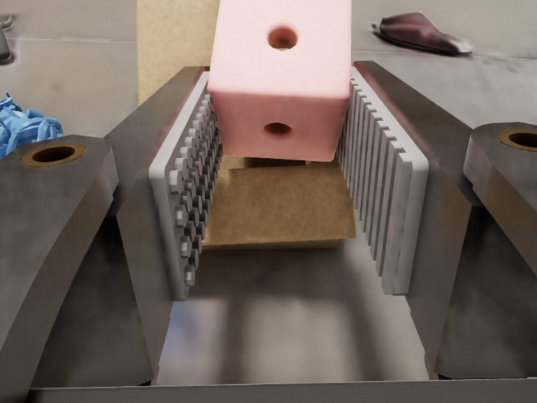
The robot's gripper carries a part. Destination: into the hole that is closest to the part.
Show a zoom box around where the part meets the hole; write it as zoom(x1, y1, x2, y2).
zoom(110, 0, 410, 300)
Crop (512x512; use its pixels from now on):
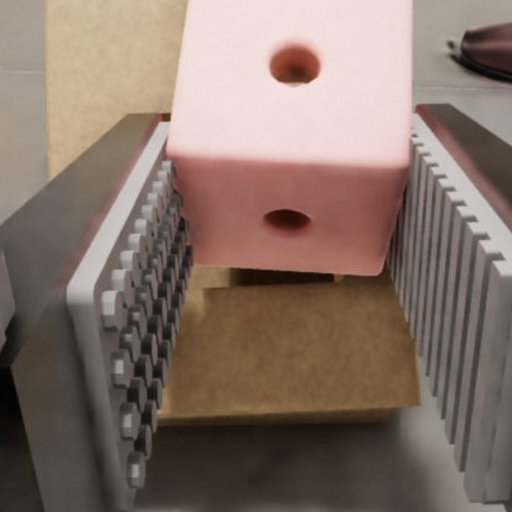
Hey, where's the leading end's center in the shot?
(291, 191)
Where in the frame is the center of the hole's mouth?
(249, 196)
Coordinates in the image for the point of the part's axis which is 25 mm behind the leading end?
(294, 86)
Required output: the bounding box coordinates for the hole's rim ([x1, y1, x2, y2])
[156, 105, 344, 290]
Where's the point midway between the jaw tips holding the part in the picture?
(289, 199)
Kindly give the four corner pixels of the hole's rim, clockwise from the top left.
(156, 113), (334, 105), (344, 281), (162, 290)
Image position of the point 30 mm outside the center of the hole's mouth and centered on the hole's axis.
(242, 128)
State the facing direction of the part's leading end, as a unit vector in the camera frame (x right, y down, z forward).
[0.01, 0.36, 0.93]
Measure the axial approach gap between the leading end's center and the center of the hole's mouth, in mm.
4.3 mm
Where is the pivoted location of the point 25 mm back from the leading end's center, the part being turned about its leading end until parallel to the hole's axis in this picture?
(297, 134)
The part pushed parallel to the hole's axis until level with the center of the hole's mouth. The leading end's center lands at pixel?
(291, 199)
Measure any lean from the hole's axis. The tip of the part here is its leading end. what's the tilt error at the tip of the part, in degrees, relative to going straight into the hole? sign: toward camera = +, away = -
+16°
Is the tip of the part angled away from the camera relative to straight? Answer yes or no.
no
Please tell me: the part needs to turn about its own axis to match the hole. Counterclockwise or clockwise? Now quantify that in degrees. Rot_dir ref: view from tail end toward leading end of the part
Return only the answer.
Counterclockwise, 7°
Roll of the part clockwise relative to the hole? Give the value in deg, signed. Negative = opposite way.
7
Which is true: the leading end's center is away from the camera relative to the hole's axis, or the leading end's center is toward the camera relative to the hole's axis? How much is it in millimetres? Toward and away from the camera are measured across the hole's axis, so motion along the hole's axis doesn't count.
Toward, 0.5 mm
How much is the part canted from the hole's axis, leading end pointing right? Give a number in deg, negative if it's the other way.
1
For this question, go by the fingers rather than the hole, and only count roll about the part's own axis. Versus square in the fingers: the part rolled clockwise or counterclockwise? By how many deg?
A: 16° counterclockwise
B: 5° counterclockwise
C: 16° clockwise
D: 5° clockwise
D
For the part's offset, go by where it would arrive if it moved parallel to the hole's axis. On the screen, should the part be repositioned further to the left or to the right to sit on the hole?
It should be repositioned further to the left.
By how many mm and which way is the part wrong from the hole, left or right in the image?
7.0 mm right
